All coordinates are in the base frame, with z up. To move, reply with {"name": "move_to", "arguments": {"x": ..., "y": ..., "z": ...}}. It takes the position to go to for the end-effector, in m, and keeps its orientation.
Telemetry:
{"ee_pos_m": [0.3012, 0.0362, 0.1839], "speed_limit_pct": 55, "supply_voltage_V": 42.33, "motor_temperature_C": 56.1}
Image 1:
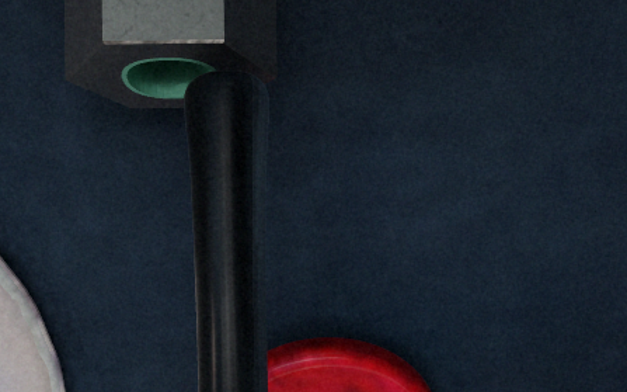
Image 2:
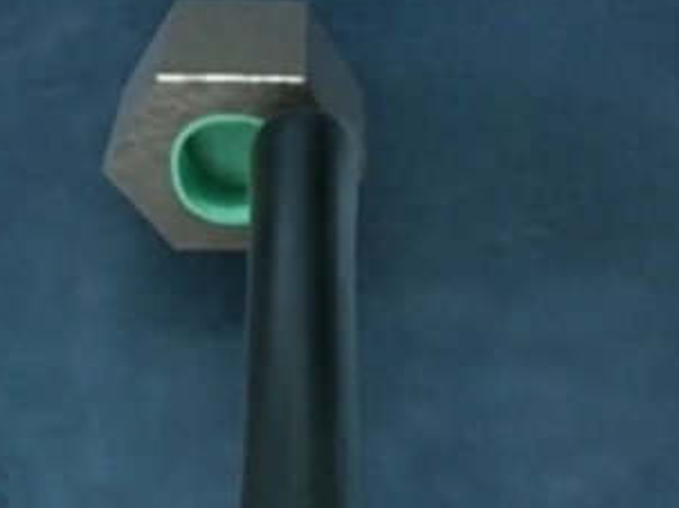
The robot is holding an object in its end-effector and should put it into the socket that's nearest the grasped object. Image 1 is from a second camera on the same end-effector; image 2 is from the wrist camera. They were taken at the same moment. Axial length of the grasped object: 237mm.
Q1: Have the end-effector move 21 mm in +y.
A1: {"name": "move_to", "arguments": {"x": 0.3012, "y": 0.0572, "z": 0.1839}}
